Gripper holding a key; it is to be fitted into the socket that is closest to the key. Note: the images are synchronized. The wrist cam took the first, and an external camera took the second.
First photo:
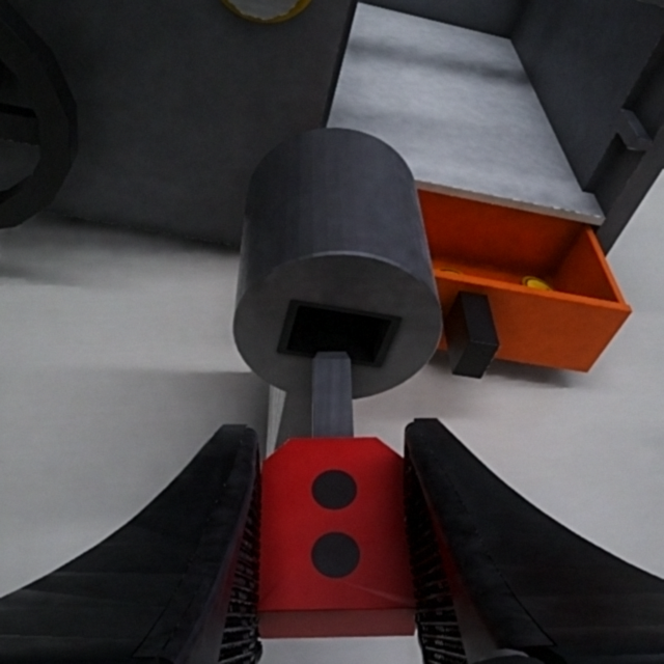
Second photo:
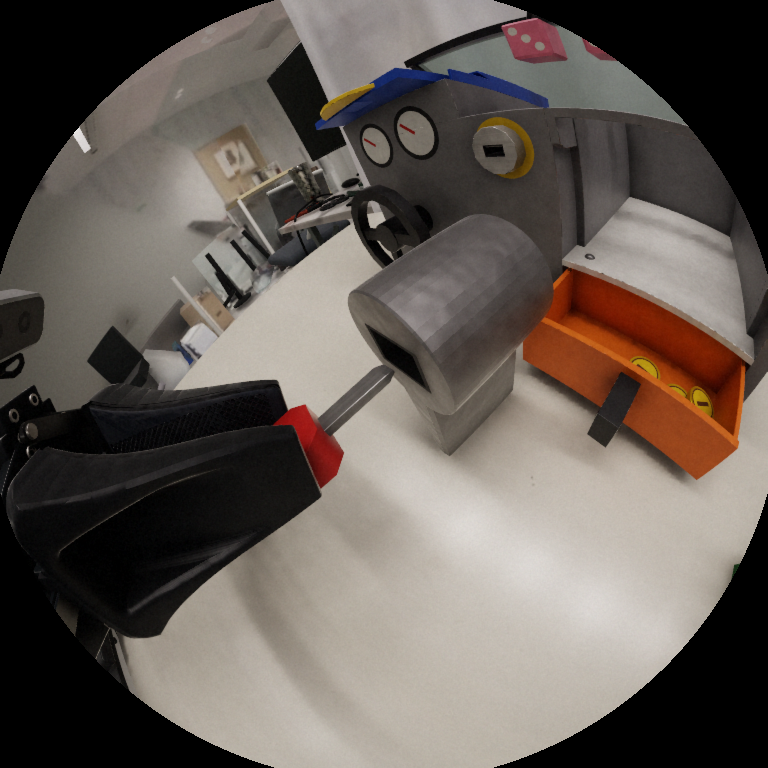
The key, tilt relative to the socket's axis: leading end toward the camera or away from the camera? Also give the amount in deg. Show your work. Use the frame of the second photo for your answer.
If it were straight, the key would be seen about 78° from end-on
It's seen about 79° from end-on
Its back end leans 79 - 78 = 1° away from the camera, so its leading end points toward the camera
Answer: 1° toward
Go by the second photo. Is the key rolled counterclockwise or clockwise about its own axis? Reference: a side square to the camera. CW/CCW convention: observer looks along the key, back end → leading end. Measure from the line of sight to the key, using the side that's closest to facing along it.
clockwise
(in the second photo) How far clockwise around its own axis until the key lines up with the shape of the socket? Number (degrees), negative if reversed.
14
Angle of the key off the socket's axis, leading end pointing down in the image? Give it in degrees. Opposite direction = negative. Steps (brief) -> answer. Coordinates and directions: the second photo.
Leading end at [389, 368]
30 mm back along its center line: [313, 436]
If it were straight, that would be at [311, 434]
The difference has a component of 2.5 px down in the image
At about 3.45 px/mm, that's 2.5 / 3.45 = 0.7 mm
Its back end leans asin(0.7 / 30) = 1° that way, so its leading end points up in the image
Answer: -1
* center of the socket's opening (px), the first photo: [338, 335]
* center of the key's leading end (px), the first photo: [331, 352]
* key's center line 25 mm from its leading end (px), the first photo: [333, 450]
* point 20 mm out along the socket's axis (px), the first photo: [341, 406]
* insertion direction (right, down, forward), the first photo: [-0.03, -0.71, 0.71]
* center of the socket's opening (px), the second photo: [397, 357]
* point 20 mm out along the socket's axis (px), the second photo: [344, 402]
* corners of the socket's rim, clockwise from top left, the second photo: [369, 327], [412, 355], [426, 388], [385, 358]
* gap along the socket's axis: 3.4 mm
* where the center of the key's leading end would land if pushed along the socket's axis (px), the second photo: [397, 360]
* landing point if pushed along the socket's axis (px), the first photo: [331, 341]
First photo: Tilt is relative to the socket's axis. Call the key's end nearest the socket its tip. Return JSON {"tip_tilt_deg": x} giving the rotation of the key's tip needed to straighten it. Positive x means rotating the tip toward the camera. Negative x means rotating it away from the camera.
{"tip_tilt_deg": -2}
